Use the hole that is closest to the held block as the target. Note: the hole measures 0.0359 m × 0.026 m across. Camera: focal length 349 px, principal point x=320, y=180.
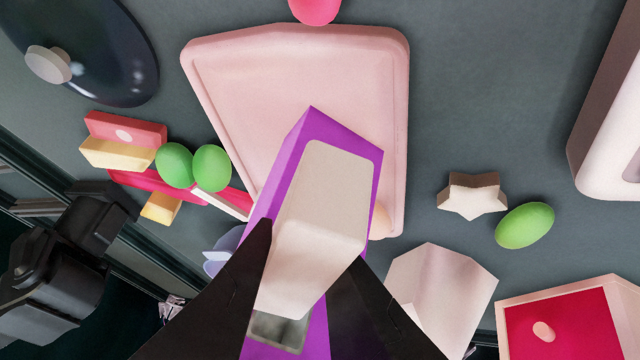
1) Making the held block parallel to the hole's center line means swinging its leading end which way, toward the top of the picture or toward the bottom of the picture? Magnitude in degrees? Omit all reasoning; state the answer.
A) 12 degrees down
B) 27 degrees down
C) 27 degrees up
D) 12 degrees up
D
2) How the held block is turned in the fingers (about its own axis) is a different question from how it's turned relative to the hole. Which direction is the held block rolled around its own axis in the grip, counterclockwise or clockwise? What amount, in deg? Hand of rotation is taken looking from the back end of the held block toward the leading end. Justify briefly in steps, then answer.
Across its leading end, its midline runs from x=258, y=271 to x=306, y=285
Square in the fingers, that would run from x=257, y=274 to x=306, y=282
So it's rolled about 7° clockwise
Final answer: 7 degrees clockwise
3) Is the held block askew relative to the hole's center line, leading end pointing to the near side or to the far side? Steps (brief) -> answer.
Leading end at x=282, y=278
50 mm back along its center line: x=316, y=223
If it were straight, that would be at x=343, y=245
The difference has a component of 12.8 px to the near side
At about 2.39 px/mm, that's 12.8 / 2.39 = 5.4 mm
Its back end leans asin(5.4 / 50) = 6° that way, so its leading end points to the far side
Final answer: Far side
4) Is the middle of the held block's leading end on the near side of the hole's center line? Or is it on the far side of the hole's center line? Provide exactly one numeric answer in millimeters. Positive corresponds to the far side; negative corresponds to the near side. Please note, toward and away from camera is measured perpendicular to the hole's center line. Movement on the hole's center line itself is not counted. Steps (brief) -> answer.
Leading end at x=282, y=278, hole at x=286, y=304
Gap along the axis ≈ 19.0 mm
Pushed straight in, it lands at x=266, y=287
Its miss has a component of 11.6 px to the near side
Scale that way ≈ 1.91 px/mm
Offset = 11.6 / 1.91 = 6.1 mm
Final answer: -6.1
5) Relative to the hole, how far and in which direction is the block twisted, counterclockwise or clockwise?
It's twisted 3° counterclockwise.
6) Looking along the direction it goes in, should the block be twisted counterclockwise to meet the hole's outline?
No.
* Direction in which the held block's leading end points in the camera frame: [-0.31, 0.58, 0.75]
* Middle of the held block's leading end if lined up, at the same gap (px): x=303, y=297
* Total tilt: 13 degrees
